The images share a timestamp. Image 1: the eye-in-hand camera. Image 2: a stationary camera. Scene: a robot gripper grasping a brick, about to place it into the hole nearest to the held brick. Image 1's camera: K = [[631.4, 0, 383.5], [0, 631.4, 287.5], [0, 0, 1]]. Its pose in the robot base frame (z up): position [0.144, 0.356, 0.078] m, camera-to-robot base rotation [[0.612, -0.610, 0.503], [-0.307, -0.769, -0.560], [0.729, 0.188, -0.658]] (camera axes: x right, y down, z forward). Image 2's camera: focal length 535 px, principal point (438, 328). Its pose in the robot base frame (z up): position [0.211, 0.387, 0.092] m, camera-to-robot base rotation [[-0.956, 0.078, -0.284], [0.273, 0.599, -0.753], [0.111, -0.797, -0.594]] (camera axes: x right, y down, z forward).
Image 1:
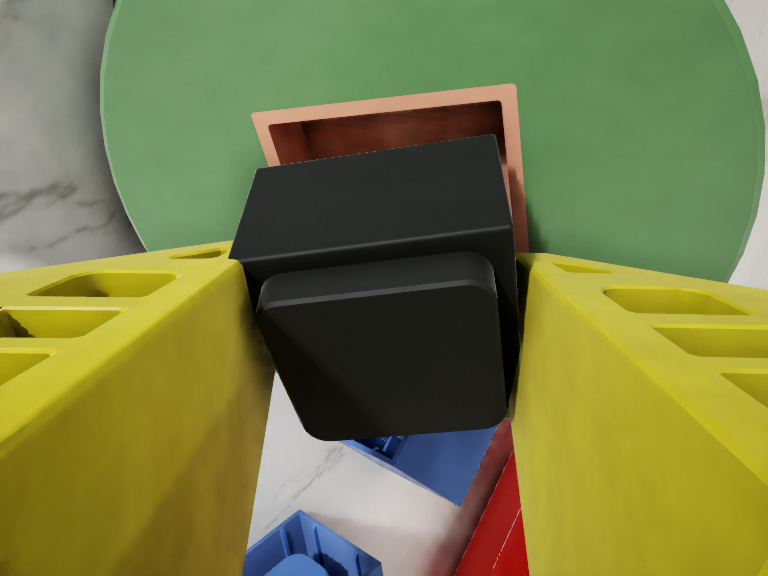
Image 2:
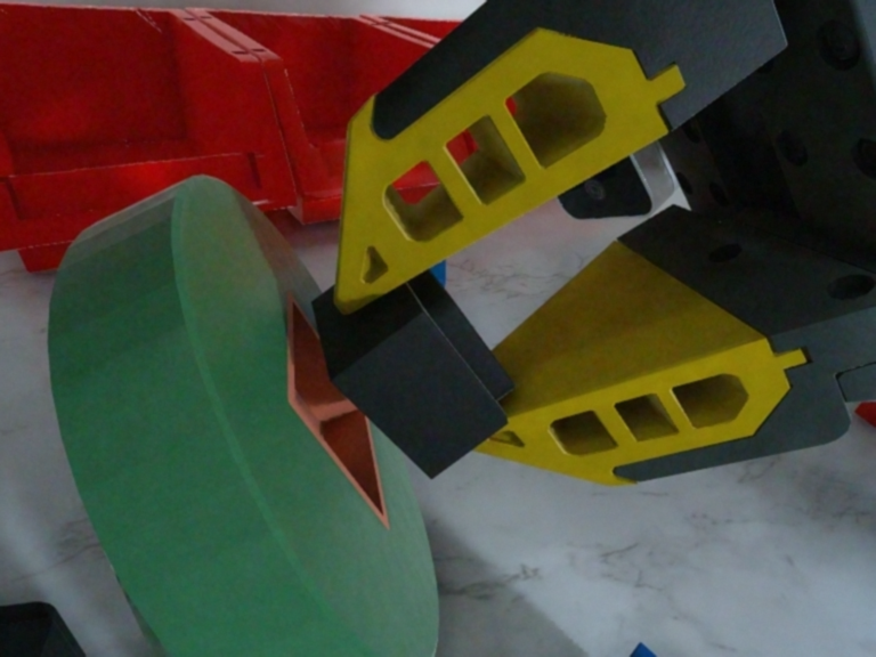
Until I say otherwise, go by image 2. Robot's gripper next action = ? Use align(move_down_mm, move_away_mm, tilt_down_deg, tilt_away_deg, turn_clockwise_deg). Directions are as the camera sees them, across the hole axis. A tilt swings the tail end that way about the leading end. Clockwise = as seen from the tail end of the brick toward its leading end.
align(0.4, 0.1, 11, 2, -2)

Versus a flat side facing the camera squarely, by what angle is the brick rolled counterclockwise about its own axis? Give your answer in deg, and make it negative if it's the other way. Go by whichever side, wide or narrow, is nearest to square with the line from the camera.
+33

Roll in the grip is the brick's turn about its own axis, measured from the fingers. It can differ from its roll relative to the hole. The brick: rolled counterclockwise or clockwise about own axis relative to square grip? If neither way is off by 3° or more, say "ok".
Counterclockwise
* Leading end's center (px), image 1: (392, 244)
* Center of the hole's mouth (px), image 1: (400, 216)
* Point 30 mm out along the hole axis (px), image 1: (349, 354)
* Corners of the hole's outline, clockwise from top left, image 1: (267, 124), (501, 99), (520, 299), (326, 301)
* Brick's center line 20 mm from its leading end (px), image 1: (389, 348)
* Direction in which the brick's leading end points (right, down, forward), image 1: [0.03, -0.68, 0.73]
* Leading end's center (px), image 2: (368, 387)
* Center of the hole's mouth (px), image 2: (336, 404)
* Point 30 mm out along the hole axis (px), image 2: (470, 340)
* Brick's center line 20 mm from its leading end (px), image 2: (448, 327)
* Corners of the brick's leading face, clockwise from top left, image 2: (310, 301), (394, 391), (432, 481), (328, 381)
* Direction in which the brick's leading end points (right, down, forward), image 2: [-0.80, 0.60, 0.04]
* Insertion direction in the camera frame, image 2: [-0.90, 0.43, 0.01]
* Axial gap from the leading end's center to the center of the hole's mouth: 0.74 cm
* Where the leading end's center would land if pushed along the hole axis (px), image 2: (335, 402)
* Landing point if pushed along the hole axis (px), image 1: (402, 217)
